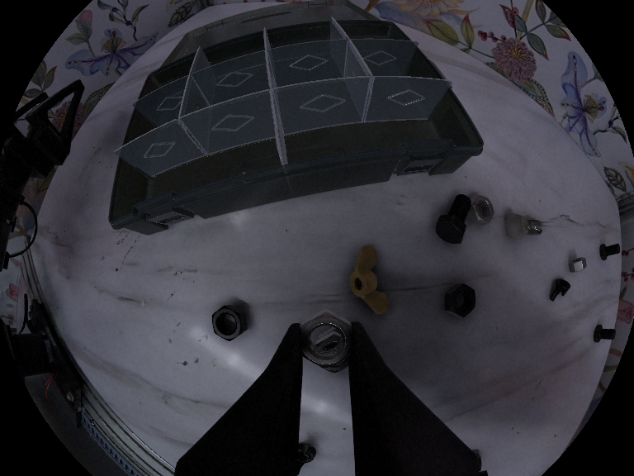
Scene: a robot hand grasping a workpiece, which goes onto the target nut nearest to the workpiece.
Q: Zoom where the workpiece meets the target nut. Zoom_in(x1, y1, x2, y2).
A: zoom_in(250, 260, 400, 410)
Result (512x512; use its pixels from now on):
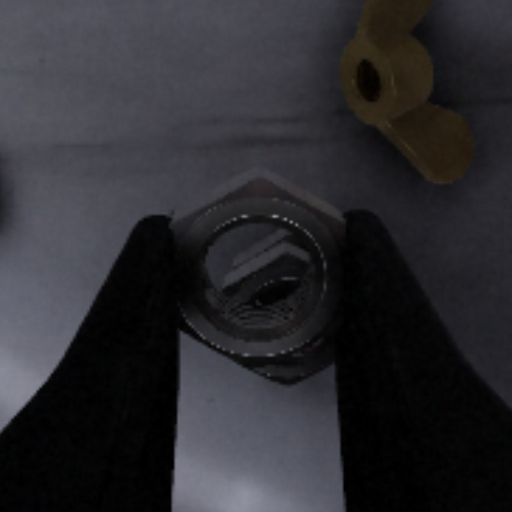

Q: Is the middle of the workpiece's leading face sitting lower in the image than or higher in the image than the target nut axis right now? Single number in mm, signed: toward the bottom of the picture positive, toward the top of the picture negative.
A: -19.1

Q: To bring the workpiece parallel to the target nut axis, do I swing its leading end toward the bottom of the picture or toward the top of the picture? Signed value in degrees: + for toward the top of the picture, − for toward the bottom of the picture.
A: -3

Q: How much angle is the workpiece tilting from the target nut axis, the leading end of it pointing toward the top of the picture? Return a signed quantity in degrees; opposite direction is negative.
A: 3

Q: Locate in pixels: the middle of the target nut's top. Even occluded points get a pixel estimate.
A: (287, 322)

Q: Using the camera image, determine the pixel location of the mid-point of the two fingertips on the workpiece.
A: (257, 254)

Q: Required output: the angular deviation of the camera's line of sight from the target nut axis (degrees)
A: 18°

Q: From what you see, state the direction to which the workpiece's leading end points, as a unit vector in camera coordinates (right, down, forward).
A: [0.02, 0.16, 0.99]

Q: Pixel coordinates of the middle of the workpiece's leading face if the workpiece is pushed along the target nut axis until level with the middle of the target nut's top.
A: (256, 222)

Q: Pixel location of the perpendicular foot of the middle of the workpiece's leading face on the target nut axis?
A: (294, 377)
